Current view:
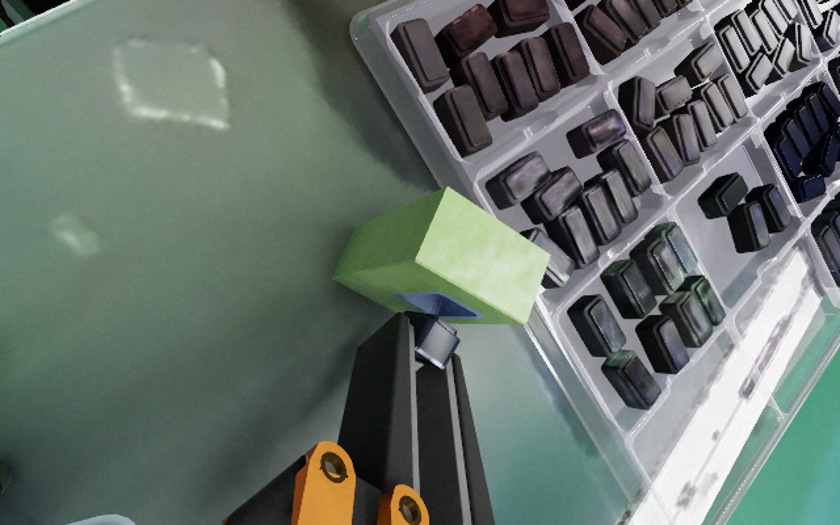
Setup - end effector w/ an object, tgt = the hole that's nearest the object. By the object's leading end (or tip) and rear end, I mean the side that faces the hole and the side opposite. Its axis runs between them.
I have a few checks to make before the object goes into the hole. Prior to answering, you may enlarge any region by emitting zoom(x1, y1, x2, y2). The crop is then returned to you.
zoom(380, 250, 540, 410)
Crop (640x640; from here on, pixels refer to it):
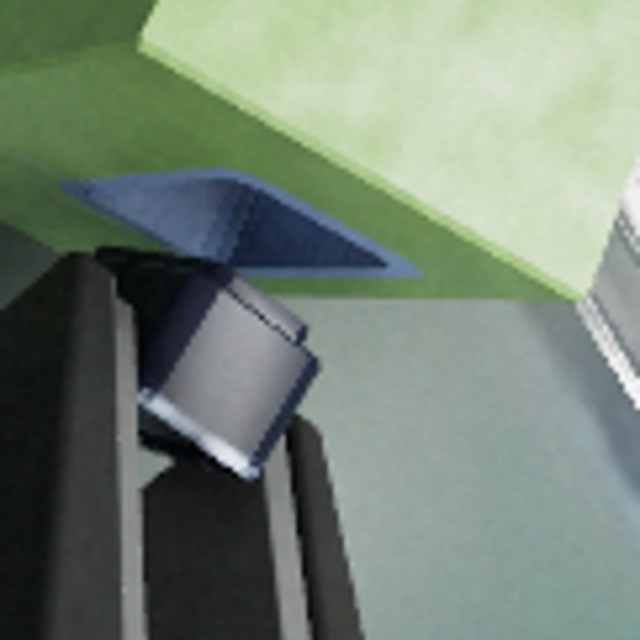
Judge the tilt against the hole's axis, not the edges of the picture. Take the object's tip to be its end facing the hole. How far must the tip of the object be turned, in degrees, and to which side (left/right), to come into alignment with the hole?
9 degrees, left
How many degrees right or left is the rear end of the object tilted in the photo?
9° left.
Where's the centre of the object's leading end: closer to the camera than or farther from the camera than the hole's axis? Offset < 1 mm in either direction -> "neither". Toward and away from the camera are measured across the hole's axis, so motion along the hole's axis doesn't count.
Farther
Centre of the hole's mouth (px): [229, 227]
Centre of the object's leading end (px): [200, 284]
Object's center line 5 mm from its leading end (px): [170, 334]
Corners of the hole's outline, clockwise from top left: [75, 189], [237, 176], [401, 269], [221, 269]
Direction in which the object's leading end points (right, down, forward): [0.51, -0.81, 0.28]
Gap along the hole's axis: 4.1 mm
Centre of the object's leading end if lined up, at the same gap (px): [210, 272]
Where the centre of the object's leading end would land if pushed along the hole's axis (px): [219, 241]
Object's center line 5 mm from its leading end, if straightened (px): [178, 338]
